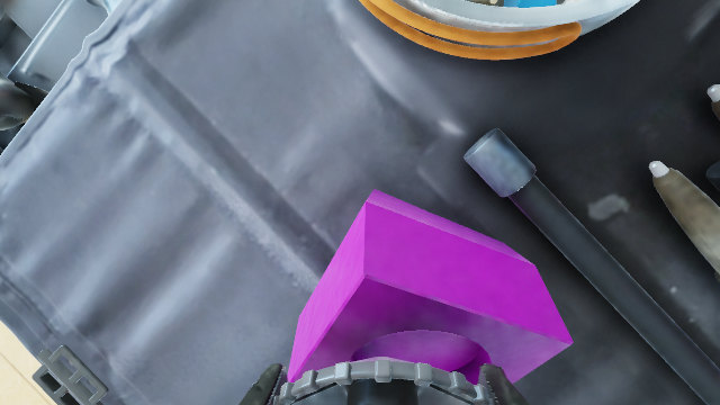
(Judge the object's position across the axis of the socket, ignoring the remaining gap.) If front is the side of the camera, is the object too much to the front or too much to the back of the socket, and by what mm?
Too much to the front, 14.8 mm.
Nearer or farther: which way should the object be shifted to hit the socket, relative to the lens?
Farther
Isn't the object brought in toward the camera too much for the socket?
Yes
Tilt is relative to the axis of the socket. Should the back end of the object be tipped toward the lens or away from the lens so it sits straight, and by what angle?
Toward the lens, 2.2°
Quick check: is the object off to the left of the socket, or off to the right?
It's off to the left.
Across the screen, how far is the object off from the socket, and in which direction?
10.5 mm to the left
